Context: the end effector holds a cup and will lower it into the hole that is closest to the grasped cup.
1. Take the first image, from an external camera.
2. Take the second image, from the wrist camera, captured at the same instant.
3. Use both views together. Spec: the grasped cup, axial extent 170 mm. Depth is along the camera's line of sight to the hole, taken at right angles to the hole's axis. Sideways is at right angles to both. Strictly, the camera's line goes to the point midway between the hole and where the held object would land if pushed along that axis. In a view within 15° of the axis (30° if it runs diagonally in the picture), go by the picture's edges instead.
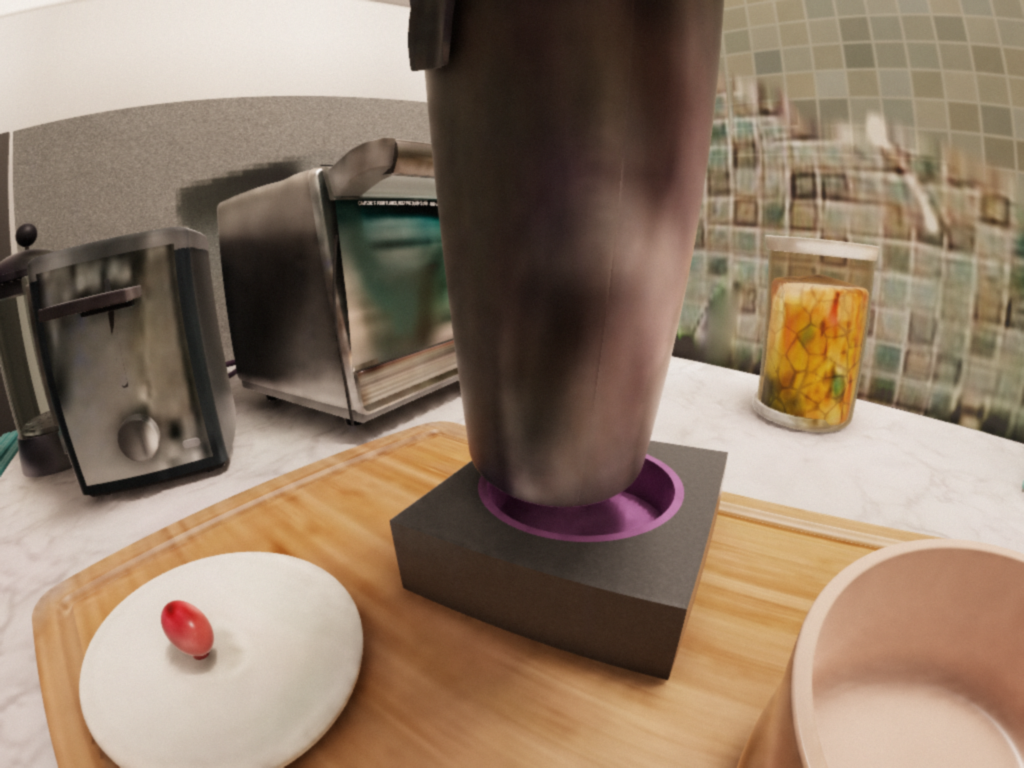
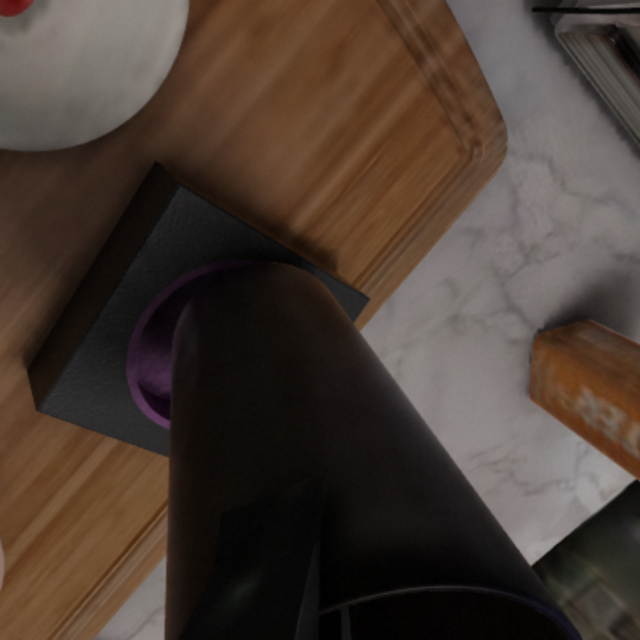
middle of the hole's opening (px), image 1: (580, 482)
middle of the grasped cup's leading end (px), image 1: (556, 448)
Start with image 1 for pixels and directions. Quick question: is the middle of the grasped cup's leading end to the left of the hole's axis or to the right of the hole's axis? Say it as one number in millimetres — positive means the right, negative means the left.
-10
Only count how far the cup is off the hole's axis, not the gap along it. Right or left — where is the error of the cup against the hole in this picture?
Left
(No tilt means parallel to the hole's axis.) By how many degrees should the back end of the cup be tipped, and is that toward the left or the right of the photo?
4°, toward the left.
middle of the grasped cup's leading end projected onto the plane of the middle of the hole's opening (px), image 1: (556, 469)
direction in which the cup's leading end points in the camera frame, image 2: [-0.14, -0.44, 0.88]
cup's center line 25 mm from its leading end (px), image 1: (559, 398)
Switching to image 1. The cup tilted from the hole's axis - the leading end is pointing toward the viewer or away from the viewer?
away
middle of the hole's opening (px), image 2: (220, 351)
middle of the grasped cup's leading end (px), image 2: (257, 340)
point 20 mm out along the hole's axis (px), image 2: (237, 374)
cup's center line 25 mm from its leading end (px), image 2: (267, 372)
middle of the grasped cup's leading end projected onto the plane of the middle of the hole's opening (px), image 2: (248, 330)
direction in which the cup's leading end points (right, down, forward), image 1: [0.00, 0.85, 0.52]
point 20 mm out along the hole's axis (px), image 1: (581, 437)
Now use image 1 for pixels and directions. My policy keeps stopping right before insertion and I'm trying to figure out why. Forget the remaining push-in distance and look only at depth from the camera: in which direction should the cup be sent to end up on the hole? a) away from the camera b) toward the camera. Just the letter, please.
b
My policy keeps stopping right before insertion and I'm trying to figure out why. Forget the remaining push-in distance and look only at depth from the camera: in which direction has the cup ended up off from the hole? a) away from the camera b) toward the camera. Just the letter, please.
a
